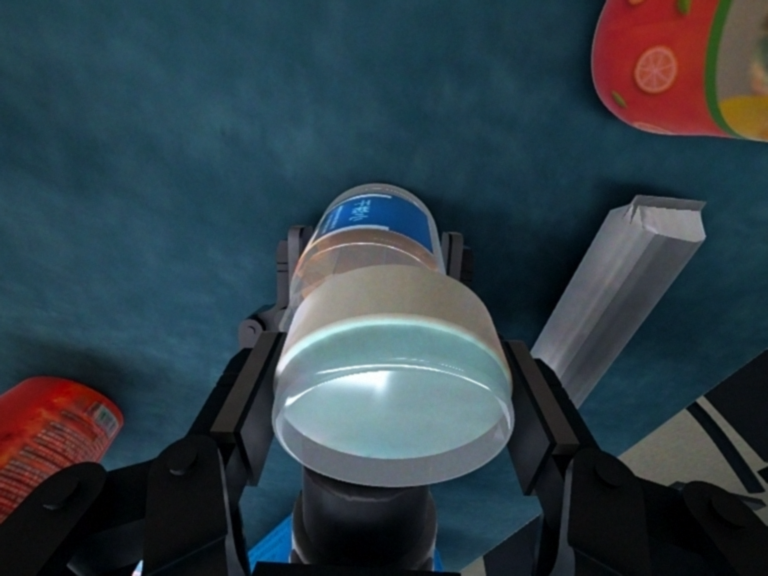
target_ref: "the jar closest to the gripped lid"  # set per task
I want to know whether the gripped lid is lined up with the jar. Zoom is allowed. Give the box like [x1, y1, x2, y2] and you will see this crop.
[180, 130, 590, 540]
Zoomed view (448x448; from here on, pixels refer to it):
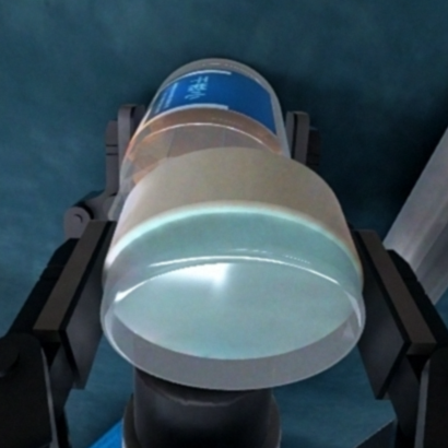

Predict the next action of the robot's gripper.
Swing the gripped lid's back end 3° toward the viewer, pivoting on its leading end. Move the gripped lid 9 mm to the left and 4 mm away from the viewer. Then guide it straight on.
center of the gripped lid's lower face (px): [231, 236]
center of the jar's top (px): [202, 233]
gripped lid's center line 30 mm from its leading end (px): [231, 329]
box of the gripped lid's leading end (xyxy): [121, 146, 342, 299]
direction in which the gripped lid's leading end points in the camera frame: [0.01, -0.61, 0.79]
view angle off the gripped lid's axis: 48°
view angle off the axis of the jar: 45°
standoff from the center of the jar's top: 4 mm
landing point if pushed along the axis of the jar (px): [231, 227]
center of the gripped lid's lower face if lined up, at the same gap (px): [201, 242]
